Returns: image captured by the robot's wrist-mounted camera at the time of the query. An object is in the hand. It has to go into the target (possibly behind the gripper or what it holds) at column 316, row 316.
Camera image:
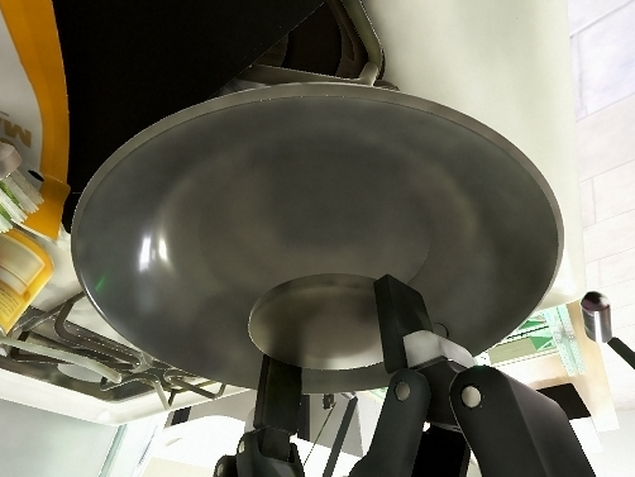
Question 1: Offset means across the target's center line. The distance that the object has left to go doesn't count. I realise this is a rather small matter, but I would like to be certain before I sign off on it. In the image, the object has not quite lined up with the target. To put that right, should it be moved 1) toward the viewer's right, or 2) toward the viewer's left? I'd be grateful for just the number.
2
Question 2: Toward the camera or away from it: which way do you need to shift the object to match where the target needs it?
Toward
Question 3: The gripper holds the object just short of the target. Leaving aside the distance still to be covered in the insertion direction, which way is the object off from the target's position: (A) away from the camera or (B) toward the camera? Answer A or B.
A
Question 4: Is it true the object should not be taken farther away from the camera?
Yes
